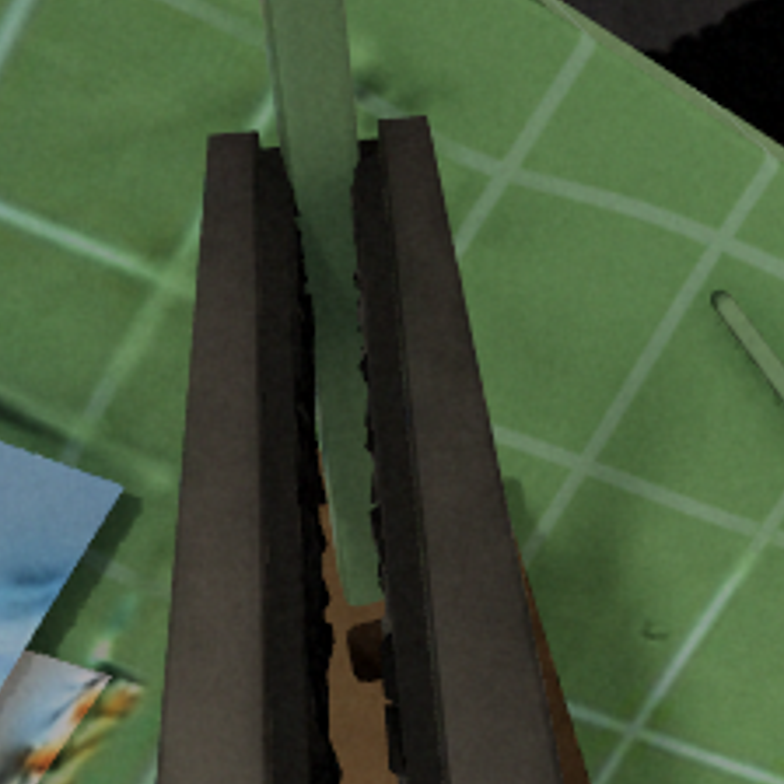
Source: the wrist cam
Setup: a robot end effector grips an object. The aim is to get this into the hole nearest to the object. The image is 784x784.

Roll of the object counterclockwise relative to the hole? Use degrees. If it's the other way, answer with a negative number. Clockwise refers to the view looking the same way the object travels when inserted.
2
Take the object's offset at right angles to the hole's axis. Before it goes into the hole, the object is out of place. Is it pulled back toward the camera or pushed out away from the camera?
Pulled back
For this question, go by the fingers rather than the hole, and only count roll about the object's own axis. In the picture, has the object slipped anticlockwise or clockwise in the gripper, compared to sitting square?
anticlockwise
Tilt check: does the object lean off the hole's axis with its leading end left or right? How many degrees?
right, 1°
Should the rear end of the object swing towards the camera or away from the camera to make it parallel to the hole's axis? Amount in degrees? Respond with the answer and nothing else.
towards, 2°
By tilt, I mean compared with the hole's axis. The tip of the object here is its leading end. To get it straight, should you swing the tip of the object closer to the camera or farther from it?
farther
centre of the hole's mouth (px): (379, 649)
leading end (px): (369, 581)
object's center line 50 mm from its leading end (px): (343, 358)
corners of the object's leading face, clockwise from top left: (335, 565), (389, 549), (403, 597), (348, 613)
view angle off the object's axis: 23°
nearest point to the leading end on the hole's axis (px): (372, 557)
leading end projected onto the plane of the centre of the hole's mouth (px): (377, 671)
